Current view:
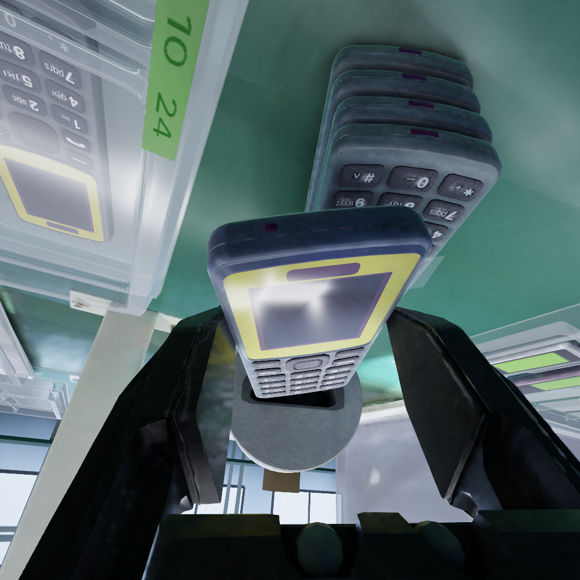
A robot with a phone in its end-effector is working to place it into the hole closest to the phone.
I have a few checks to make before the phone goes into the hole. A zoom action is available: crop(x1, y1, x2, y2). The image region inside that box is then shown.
crop(200, 170, 500, 470)
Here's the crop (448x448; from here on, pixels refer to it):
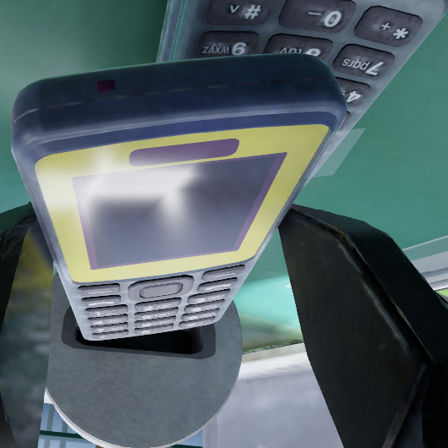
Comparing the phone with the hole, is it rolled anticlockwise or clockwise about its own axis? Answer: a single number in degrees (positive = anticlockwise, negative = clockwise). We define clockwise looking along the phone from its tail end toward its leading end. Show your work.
Across its leading end, its midline runs from [99, 326] to [199, 312]
Matched to the hole, that would run from [99, 316] to [200, 323]
So it's rolled about 12° anticlockwise
Answer: 12
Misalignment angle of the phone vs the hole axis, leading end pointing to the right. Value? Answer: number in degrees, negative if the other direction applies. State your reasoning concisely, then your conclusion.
Leading end at [149, 319]
50 mm back along its center line: [156, 271]
If it were straight, that would be at [172, 273]
The difference has a component of 15.6 px to the left
At about 3.73 px/mm, that's 15.6 / 3.73 = 4.2 mm
Its tail end leans asin(4.2 / 50) = 5° that way, so its leading end points to the right
Answer: 5
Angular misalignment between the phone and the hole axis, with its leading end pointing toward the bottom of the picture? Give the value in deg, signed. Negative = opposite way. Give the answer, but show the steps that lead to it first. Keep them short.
Leading end at [149, 319]
50 mm back along its center line: [156, 271]
If it were straight, that would be at [172, 273]
The difference has a component of 1.2 px toward the top of the picture
At about 3.62 px/mm, that's 1.2 / 3.62 = 0.3 mm
Its tail end leans asin(0.3 / 50) = 0° that way
Answer: 0
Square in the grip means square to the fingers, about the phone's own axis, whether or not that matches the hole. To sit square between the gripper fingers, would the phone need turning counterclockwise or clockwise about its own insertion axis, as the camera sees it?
Clockwise
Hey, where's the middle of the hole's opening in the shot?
[139, 330]
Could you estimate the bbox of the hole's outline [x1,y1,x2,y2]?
[74, 307, 202, 354]
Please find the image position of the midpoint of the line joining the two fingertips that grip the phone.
[162, 210]
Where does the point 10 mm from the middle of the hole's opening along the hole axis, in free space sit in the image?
[142, 324]
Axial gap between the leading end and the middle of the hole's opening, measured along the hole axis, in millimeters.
Unclear from nearly end-on: roughly 0 to 21 mm. A side view would settle it.
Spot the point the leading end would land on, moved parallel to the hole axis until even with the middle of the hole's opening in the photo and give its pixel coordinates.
[144, 330]
